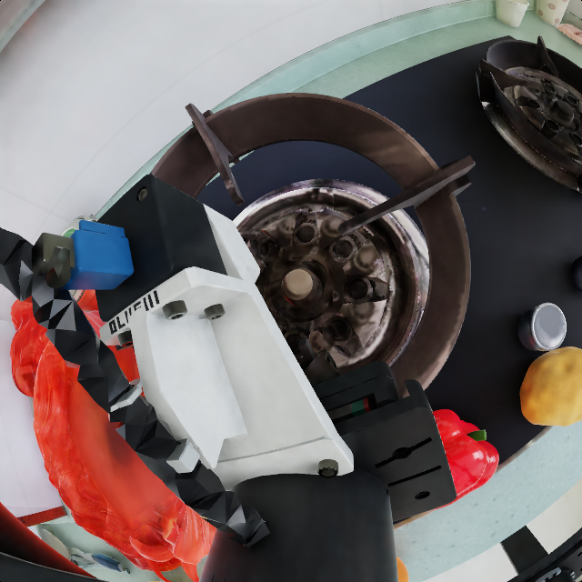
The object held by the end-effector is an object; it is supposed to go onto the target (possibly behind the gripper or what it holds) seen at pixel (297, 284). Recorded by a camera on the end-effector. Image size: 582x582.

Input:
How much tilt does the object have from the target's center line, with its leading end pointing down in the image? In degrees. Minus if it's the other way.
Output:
-14
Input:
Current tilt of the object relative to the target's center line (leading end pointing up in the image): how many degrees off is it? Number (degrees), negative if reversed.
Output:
14
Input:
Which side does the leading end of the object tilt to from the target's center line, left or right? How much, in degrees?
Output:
1 degree left
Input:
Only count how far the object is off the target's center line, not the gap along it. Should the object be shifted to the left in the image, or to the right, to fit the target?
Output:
It should be shifted to the left.
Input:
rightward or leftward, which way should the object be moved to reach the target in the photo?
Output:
leftward
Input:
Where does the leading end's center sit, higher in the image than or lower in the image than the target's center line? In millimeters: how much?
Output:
3.7 mm higher
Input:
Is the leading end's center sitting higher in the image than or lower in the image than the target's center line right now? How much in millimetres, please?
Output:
3.7 mm higher
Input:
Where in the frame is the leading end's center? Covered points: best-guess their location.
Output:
(289, 270)
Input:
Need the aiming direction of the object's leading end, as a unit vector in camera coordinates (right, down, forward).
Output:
[0.27, -0.03, 0.96]
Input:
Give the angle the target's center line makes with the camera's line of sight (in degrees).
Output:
21
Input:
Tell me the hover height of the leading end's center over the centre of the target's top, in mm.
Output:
27.5
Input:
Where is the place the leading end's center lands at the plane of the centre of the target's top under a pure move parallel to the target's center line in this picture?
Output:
(299, 280)
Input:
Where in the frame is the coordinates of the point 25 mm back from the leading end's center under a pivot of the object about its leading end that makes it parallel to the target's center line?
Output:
(277, 260)
